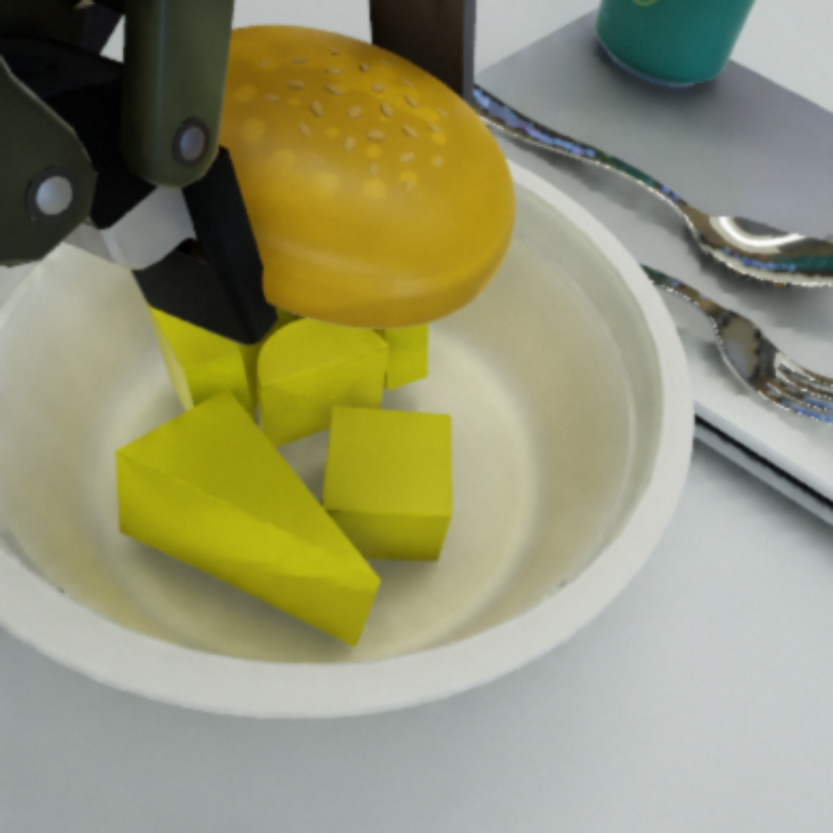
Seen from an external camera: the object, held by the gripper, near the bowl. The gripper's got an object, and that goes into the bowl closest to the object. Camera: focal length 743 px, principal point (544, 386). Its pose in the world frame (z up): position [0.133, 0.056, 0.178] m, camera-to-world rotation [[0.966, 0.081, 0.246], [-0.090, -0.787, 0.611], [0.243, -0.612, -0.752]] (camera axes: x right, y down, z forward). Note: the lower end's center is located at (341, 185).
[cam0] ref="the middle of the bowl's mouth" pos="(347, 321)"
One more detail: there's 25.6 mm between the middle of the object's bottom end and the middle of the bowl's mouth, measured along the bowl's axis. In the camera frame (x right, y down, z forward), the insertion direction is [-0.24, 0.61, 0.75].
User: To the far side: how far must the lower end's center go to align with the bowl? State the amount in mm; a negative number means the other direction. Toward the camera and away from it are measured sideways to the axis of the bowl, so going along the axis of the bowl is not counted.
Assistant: -11.6

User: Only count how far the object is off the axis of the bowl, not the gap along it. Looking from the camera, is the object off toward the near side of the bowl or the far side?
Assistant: Far side

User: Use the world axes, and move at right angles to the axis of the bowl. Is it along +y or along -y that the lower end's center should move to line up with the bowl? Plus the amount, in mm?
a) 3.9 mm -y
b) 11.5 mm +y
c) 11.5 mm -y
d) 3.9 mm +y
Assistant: c

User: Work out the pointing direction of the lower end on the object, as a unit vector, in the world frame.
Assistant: [-0.19, 0.05, -0.98]

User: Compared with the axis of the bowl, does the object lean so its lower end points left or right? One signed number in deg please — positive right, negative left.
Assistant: -11

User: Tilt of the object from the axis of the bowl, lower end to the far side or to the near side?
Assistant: Far side

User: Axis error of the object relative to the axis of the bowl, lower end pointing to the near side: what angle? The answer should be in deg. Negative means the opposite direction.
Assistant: -3

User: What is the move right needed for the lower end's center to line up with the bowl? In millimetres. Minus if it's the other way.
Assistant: 2.6

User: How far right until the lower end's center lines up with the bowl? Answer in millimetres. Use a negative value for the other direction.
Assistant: 2.6
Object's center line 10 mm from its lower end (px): (354, 145)
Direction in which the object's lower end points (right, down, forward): [-0.43, 0.55, 0.72]
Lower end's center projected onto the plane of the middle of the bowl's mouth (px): (336, 281)
